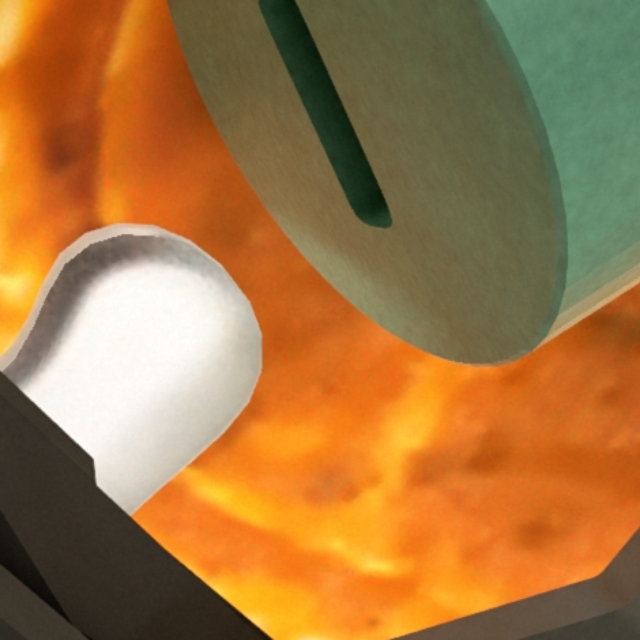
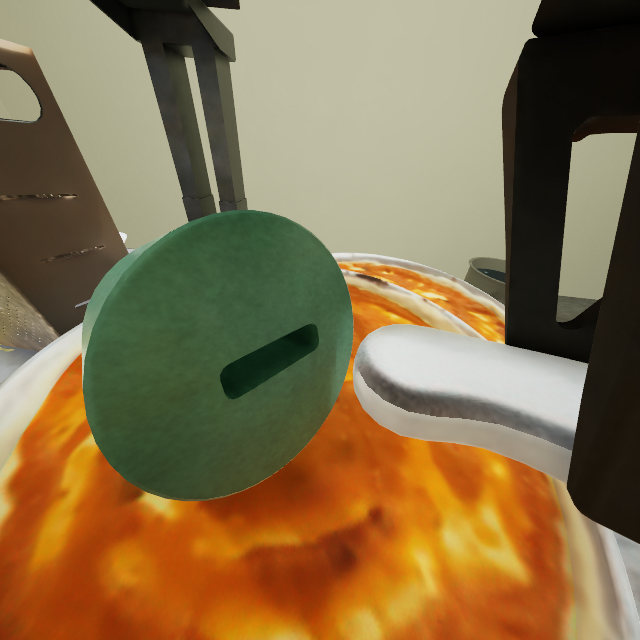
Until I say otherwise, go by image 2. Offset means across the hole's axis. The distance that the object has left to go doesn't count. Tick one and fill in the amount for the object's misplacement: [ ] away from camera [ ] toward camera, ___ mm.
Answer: Away from camera, 9 mm
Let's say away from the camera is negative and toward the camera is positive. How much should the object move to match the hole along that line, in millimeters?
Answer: +9 mm
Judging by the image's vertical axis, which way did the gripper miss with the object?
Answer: Up
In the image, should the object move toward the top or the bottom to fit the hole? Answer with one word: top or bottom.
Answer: bottom
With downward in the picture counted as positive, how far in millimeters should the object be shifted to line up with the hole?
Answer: +10 mm
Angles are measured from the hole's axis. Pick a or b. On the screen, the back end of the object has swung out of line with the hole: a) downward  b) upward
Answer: a
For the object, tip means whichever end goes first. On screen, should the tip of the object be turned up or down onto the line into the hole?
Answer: down
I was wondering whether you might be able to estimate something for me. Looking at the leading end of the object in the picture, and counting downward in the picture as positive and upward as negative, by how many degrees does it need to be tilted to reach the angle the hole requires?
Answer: +2°
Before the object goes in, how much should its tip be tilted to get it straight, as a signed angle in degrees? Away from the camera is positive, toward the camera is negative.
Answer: +16°
